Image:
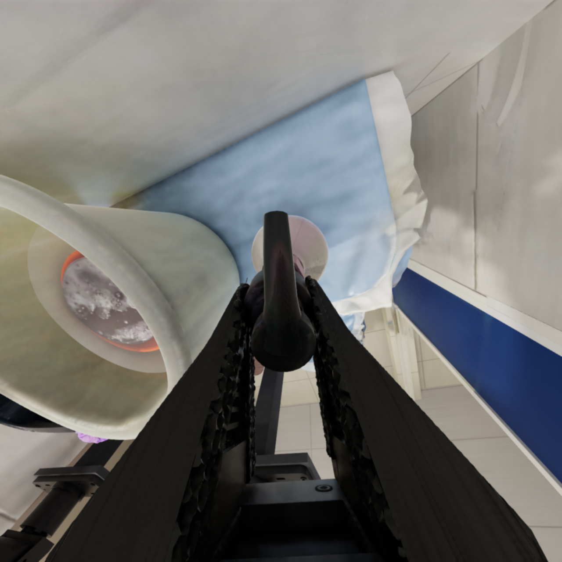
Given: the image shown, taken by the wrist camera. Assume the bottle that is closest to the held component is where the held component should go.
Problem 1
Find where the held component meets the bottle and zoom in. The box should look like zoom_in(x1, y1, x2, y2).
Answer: zoom_in(180, 220, 350, 390)
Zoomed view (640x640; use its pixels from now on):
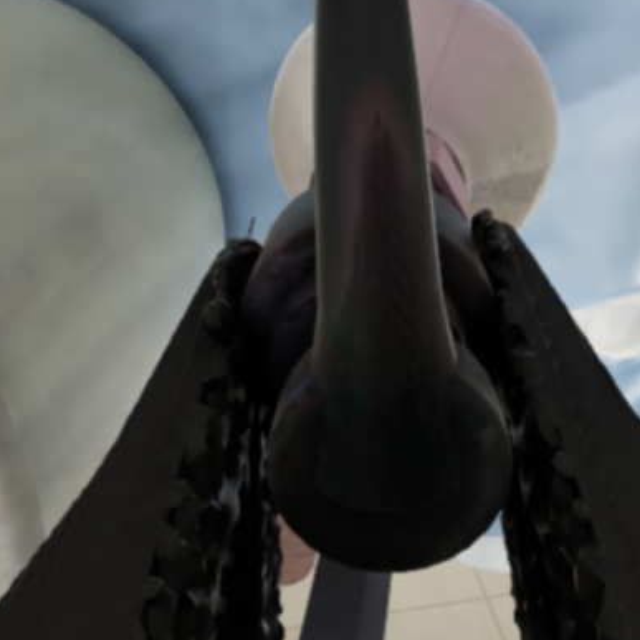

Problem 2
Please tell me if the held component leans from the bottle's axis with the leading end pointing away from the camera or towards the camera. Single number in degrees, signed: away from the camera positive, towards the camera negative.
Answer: 6

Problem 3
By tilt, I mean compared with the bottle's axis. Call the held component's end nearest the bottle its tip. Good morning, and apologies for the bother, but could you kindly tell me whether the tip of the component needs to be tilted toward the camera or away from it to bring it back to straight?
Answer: Toward

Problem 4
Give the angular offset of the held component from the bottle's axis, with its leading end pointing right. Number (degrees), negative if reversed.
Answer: -5

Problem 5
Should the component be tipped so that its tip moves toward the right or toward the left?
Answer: Its tip should move toward the right.

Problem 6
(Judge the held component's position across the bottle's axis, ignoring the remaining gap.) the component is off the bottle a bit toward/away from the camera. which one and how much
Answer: away, 3.6 mm
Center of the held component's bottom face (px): [371, 282]
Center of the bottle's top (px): [381, 225]
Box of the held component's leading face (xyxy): [258, 171, 483, 382]
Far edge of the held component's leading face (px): [345, 380]
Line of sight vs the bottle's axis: 23 degrees
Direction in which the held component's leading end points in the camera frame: [-0.01, -0.31, 0.95]
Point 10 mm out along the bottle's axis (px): [372, 254]
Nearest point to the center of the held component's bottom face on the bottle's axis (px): [371, 257]
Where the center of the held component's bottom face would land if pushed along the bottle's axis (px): [380, 248]
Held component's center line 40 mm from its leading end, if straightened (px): [311, 504]
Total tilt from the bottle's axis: 8 degrees
